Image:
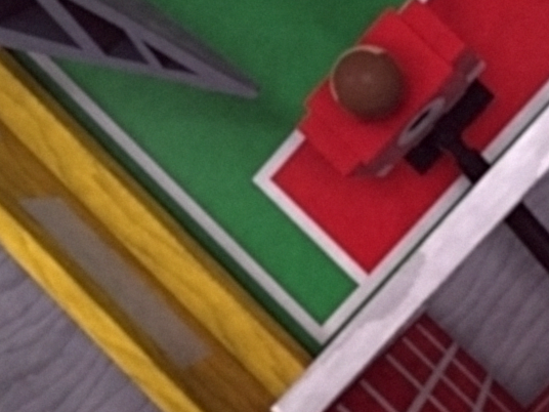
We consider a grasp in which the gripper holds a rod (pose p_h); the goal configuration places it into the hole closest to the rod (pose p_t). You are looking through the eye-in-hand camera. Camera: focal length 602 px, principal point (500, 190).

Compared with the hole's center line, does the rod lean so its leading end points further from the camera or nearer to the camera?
Further
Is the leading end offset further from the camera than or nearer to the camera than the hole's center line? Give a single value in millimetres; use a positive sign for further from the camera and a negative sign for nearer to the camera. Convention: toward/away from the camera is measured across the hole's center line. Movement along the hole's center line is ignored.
2.3
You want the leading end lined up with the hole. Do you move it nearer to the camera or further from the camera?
Nearer
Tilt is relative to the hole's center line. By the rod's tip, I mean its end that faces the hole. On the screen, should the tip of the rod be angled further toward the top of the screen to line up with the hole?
No
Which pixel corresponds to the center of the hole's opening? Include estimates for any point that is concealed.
(421, 121)
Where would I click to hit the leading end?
(438, 124)
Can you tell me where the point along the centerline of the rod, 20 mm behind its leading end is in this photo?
(506, 203)
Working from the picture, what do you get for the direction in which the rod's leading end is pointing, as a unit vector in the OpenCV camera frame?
[-0.65, -0.75, 0.13]
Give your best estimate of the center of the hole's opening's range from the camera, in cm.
11.4 cm
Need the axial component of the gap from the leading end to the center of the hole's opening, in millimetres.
2.2 mm
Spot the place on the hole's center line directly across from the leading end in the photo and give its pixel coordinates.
(429, 129)
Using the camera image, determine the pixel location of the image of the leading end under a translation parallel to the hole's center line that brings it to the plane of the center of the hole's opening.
(429, 116)
